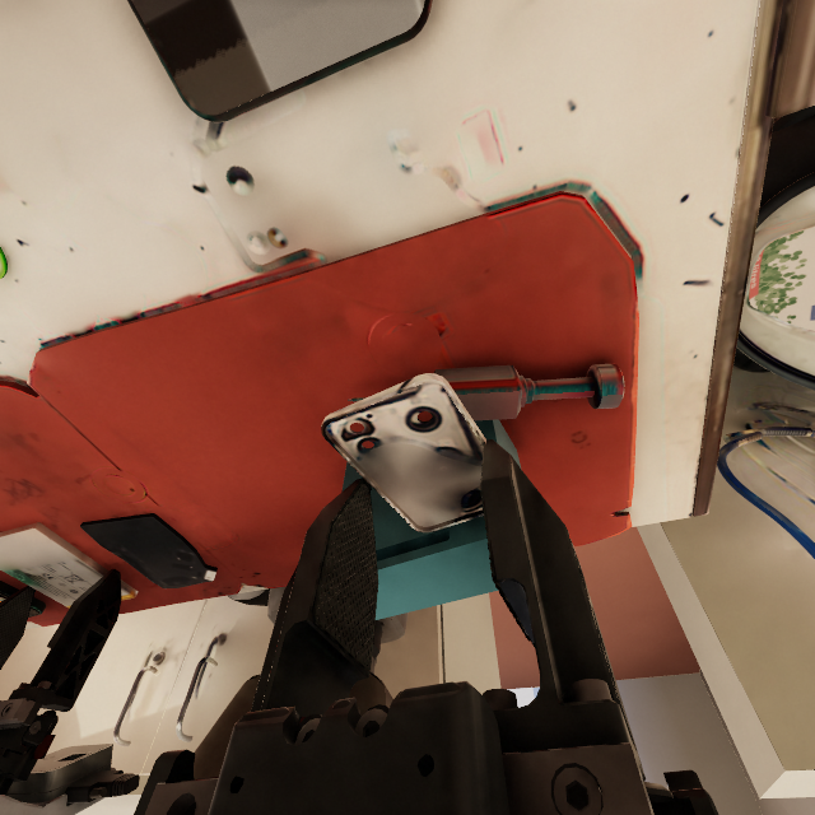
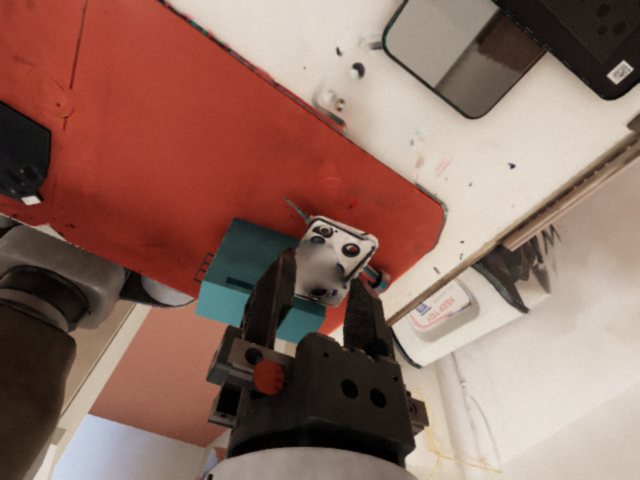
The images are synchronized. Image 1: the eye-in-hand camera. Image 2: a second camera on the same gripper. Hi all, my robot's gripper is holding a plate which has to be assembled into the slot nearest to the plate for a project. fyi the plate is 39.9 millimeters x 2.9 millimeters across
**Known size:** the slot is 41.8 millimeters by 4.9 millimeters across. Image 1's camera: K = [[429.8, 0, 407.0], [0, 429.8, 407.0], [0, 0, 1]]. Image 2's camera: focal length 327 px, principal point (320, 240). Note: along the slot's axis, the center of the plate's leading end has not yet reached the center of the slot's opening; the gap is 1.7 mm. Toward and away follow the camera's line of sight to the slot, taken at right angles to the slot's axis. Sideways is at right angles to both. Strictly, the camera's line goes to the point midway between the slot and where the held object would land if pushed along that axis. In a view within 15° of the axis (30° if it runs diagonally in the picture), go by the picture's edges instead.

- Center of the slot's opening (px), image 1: (398, 549)
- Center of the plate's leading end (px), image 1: (470, 517)
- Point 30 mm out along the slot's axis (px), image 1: (352, 504)
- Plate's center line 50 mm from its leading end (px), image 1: (397, 426)
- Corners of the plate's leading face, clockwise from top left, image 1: (425, 528), (518, 497), (520, 504), (425, 535)
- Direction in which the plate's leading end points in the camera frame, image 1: [0.49, 0.66, 0.57]
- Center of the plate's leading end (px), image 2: (307, 298)
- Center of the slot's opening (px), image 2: (259, 289)
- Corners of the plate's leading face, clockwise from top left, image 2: (280, 288), (333, 305), (333, 308), (280, 292)
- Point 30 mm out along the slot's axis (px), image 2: (273, 256)
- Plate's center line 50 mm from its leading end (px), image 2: (339, 244)
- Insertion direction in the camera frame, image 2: [-0.36, 0.72, 0.60]
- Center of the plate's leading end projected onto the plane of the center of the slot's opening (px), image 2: (306, 300)
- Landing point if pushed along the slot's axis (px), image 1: (472, 519)
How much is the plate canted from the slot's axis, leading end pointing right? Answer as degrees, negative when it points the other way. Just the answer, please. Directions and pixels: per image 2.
-1
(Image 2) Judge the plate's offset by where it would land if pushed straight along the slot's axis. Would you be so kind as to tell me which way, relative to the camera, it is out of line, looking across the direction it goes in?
Away from the camera
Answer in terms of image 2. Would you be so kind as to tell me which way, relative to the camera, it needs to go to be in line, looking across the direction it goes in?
Toward the camera
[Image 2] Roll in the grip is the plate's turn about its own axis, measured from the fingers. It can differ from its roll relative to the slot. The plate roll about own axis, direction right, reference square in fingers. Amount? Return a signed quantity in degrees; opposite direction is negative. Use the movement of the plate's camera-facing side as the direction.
0
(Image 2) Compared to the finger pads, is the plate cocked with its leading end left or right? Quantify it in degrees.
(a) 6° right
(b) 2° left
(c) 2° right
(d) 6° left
a
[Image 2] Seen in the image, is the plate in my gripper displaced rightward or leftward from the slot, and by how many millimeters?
Rightward, 29 mm
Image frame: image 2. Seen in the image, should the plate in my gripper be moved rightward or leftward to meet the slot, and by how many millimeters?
Leftward, 29 mm
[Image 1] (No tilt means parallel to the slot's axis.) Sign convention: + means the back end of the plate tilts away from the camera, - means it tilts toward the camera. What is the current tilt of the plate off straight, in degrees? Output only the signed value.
-2
